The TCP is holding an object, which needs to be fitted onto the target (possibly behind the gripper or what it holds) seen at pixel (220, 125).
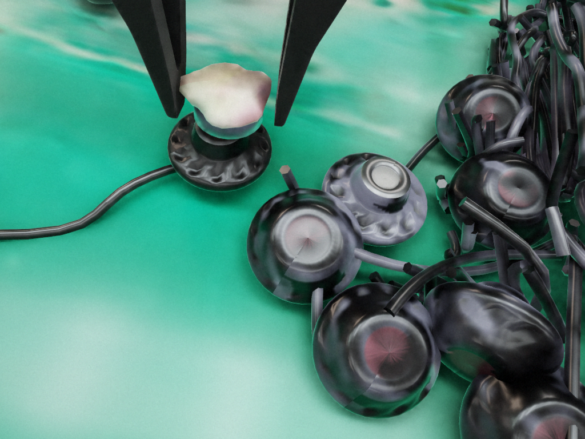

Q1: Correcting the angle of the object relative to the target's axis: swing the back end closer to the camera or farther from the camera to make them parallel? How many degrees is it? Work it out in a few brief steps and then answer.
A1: If it were straight, the object would be seen about 43° from end-on
It's seen about 46° from end-on
Its back end leans 46 - 43 = 3° farther from the camera, so its leading end points closer to the camera
Answer: closer, 3 degrees

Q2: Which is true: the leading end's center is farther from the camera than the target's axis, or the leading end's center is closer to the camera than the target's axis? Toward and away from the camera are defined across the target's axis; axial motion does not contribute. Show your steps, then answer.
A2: Leading end at [228, 113], target at [220, 125]
Gap along the axis ≈ 4.4 mm
Pushed straight on, it lands at [228, 121]
Its miss has a component of 3.4 px farther from the camera
Scale that way ≈ 2.07 px/mm
Offset = 3.4 / 2.07 = 1.6 mm
Answer: farther

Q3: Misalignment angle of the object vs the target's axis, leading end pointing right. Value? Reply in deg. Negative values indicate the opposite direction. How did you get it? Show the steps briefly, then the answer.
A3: Leading end at [228, 113]
10 mm back along its center line: [229, 92]
If it were straight, that would be at [228, 93]
The difference has a component of 0.4 px right
At about 2.95 px/mm, that's 0.4 / 2.95 = 0.1 mm
Its back end leans asin(0.1 / 10) = 1° that way, so its leading end points left
Answer: -1
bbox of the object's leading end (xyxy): [193, 90, 263, 139]
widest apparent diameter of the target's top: 51 px
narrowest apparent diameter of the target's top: 38 px
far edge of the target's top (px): [219, 106]
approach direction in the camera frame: [-0.13, 0.48, 0.87]
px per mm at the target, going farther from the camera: 2.1
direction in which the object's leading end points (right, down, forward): [-0.14, 0.53, 0.84]
